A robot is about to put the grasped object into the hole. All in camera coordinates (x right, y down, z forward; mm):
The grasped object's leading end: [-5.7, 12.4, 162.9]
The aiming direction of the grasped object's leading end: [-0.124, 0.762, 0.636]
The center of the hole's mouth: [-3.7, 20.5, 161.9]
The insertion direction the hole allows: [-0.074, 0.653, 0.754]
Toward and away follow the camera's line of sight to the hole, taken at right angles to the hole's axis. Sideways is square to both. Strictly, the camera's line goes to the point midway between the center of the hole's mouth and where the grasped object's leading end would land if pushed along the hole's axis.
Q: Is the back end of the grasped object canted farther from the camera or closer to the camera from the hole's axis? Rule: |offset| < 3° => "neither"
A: Farther
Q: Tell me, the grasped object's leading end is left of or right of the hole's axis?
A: Left
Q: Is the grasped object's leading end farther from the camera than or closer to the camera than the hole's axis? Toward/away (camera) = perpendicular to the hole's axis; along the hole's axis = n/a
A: Farther
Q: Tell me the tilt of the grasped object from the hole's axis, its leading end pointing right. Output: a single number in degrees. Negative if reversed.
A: -2
